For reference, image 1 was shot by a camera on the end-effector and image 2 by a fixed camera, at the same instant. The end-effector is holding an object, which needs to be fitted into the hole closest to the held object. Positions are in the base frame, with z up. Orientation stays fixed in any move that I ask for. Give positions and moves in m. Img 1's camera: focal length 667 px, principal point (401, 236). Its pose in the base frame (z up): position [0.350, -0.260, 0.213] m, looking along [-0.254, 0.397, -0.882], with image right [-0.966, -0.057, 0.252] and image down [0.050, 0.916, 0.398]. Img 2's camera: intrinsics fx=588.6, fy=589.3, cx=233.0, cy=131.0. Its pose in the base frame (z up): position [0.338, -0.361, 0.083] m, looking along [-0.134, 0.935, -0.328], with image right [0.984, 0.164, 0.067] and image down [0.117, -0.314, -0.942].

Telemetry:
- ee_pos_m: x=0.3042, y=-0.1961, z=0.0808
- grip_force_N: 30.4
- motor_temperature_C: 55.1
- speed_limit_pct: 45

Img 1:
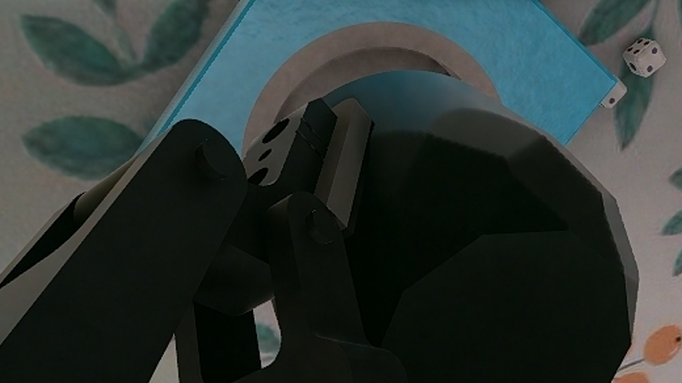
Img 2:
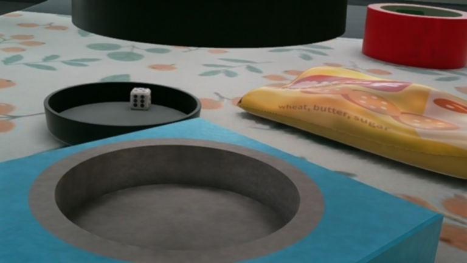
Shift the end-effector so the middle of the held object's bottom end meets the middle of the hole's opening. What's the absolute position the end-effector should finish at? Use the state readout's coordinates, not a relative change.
x=0.2968, y=-0.1935, z=0.0264

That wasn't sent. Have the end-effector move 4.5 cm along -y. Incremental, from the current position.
x=0.0000, y=-0.0450, z=0.0000
